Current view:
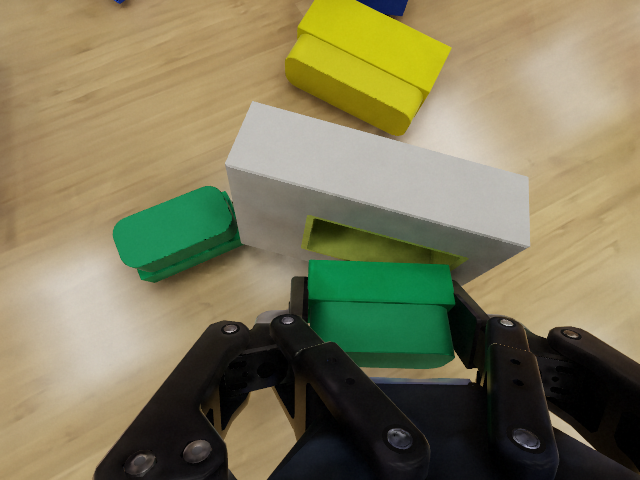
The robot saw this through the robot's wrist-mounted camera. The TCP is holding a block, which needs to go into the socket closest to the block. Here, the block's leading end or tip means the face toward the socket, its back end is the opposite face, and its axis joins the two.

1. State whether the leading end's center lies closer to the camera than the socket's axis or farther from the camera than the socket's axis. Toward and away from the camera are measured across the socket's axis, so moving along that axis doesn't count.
farther
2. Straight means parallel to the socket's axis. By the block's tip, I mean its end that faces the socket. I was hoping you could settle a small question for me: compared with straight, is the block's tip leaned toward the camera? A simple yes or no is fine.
No
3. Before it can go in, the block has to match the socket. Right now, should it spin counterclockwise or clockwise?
clockwise
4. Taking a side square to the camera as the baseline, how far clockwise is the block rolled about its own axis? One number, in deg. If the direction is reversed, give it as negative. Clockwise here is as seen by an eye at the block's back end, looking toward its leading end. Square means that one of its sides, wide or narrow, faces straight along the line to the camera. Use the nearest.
+11
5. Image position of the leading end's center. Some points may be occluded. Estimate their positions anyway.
[373, 276]
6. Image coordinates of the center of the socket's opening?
[376, 252]
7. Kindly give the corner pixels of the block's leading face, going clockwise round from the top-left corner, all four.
[308, 259], [449, 264], [428, 291], [307, 287]
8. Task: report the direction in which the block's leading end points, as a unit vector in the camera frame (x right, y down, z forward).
[0.02, -0.85, 0.52]
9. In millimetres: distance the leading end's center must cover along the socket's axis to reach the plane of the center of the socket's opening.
11 mm
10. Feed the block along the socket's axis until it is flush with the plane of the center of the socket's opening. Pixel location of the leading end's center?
[377, 256]
